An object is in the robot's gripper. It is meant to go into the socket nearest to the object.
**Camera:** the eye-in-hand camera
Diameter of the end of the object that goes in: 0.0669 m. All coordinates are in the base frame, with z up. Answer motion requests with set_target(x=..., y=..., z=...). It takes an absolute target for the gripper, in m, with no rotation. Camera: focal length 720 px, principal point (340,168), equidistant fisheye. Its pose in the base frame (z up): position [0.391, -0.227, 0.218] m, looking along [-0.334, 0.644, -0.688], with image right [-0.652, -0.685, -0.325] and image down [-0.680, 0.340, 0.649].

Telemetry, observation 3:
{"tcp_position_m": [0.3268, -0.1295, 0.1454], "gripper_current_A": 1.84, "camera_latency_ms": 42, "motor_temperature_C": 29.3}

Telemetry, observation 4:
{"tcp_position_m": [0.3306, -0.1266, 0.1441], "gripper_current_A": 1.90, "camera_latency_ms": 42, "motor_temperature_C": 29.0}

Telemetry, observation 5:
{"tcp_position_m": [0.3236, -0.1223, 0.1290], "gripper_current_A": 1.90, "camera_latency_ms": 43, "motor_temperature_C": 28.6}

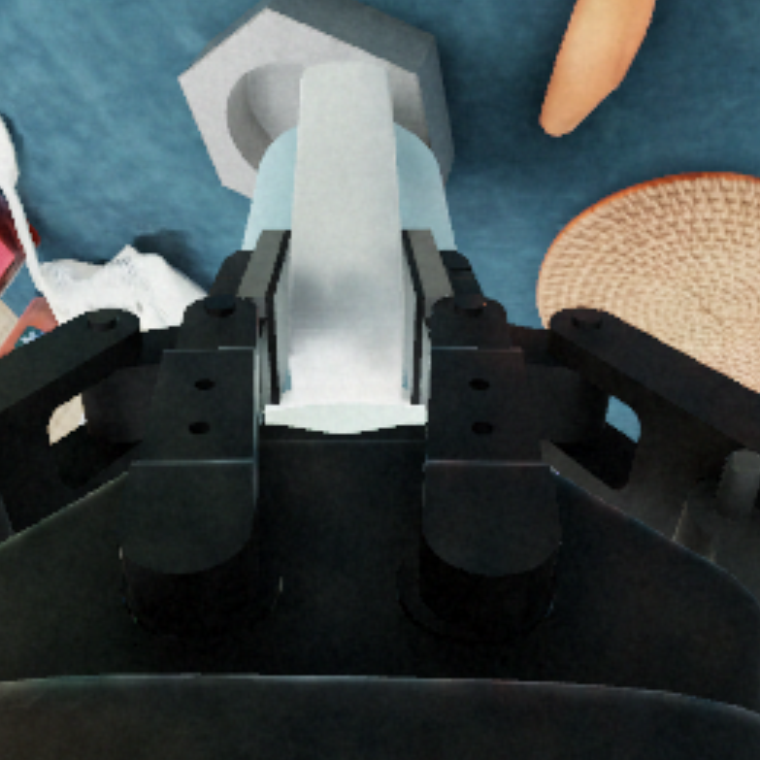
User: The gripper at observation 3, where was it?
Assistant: [0.3268, -0.1295, 0.1454]
